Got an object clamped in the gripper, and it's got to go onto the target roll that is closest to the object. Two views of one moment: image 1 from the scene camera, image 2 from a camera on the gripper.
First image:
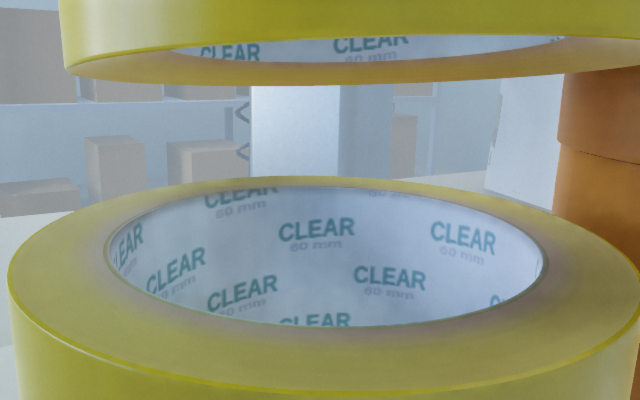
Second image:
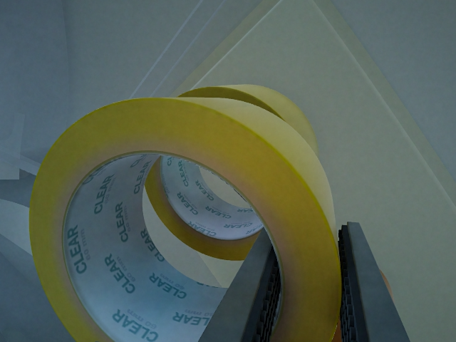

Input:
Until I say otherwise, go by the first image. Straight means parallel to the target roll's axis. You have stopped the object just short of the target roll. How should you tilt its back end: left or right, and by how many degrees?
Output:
Right, 3°

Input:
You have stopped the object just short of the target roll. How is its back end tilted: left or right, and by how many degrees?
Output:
Left, 3°

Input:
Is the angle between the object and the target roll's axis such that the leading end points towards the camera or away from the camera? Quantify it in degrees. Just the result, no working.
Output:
towards, 5°

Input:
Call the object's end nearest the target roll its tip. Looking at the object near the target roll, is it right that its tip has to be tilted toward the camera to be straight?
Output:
No

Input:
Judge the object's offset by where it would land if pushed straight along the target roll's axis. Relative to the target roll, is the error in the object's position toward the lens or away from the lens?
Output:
Away from the lens

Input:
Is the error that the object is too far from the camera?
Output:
Yes

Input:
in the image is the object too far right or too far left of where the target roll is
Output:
too far right

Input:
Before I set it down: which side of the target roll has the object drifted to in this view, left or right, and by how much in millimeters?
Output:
Right, 7 millimeters
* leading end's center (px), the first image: (364, 72)
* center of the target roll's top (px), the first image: (325, 232)
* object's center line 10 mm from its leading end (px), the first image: (364, 25)
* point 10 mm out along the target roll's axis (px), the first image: (327, 185)
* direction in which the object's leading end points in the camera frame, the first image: [0.02, 0.99, 0.15]
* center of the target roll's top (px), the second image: (216, 180)
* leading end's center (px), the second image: (216, 211)
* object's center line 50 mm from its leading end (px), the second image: (174, 257)
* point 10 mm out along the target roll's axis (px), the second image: (209, 185)
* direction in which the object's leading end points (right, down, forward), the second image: [0.29, -0.23, 0.93]
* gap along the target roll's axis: 32 mm
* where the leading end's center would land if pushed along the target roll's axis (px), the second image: (237, 191)
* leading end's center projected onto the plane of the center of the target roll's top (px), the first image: (358, 215)
